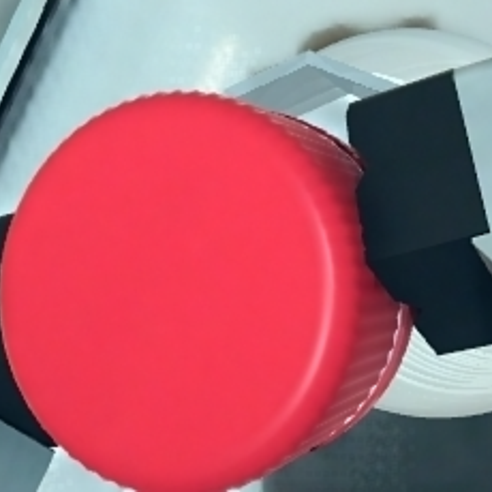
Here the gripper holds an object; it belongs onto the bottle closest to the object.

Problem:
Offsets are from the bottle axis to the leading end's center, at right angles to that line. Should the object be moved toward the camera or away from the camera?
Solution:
toward the camera
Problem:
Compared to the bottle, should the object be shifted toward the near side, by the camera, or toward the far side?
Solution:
Toward the near side, 2.7 mm.
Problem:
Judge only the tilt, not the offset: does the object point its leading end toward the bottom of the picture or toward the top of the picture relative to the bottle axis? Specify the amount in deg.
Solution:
1° up
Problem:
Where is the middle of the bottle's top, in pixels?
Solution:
x=306, y=177
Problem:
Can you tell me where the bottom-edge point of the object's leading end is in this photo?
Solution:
x=229, y=451
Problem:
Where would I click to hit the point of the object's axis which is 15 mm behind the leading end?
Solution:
x=192, y=283
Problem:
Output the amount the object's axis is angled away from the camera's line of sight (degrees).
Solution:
19
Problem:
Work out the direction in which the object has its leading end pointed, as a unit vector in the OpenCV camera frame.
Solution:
[0.34, 0.21, 0.91]
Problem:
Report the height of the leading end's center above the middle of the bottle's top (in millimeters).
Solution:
3.9
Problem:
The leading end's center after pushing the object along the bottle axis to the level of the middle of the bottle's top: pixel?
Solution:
x=266, y=278
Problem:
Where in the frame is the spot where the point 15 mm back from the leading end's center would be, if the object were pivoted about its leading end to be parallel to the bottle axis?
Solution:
x=192, y=279
